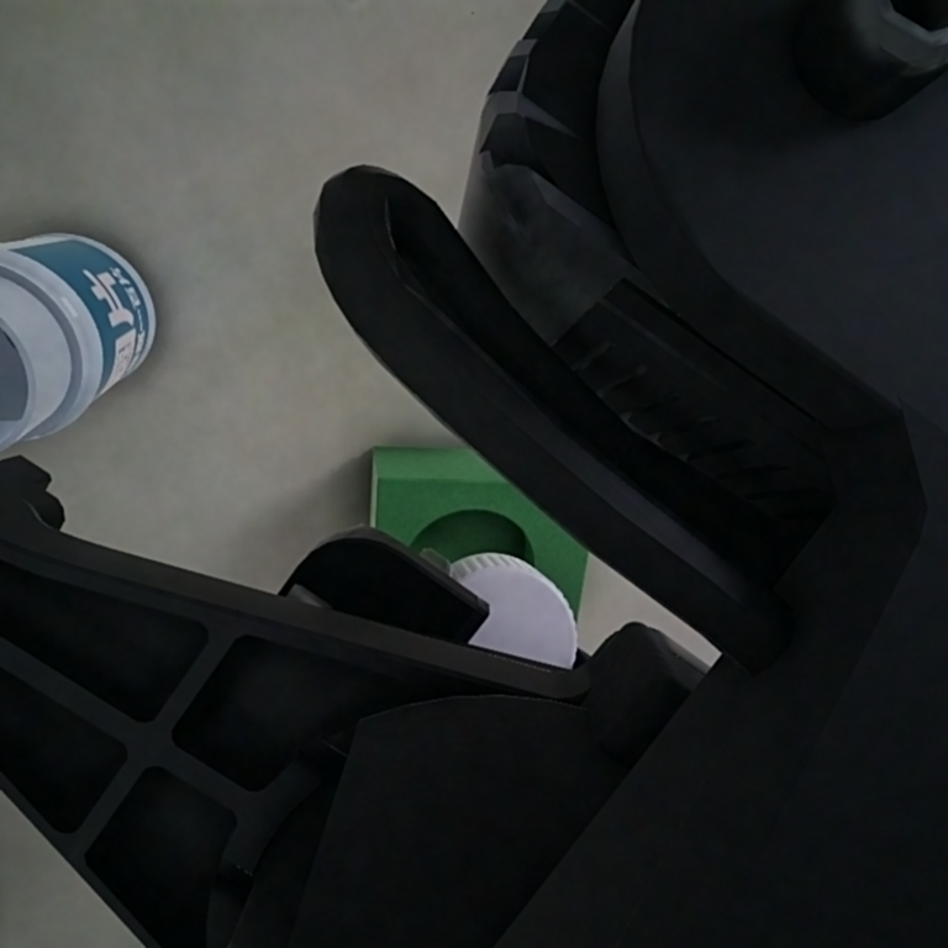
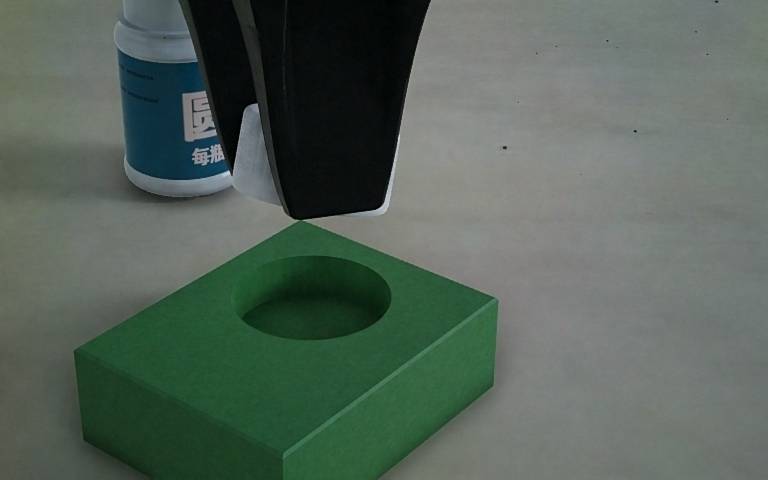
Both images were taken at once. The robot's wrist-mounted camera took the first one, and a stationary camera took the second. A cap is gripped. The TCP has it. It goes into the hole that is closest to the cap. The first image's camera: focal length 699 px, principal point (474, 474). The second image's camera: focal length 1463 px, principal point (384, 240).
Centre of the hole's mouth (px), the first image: (469, 570)
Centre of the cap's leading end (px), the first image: (487, 625)
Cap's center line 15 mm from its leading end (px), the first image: (498, 641)
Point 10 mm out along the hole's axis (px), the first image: (475, 588)
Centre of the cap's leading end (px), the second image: (309, 196)
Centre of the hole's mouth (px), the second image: (311, 295)
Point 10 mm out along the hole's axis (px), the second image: (311, 259)
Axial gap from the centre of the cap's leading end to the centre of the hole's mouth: 26.7 mm
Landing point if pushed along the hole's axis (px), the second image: (311, 296)
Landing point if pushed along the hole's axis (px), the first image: (469, 571)
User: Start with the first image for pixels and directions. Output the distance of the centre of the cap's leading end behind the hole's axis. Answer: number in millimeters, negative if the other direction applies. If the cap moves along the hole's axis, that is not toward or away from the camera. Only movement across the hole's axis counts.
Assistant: 0.4
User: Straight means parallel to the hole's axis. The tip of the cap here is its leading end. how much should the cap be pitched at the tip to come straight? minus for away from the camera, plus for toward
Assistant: +20°
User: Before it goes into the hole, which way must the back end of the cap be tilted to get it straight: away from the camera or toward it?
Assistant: The back end must be tilted 20° away from the camera.
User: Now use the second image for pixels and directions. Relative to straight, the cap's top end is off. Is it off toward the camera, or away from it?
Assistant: away
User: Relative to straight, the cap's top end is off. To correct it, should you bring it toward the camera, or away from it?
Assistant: toward
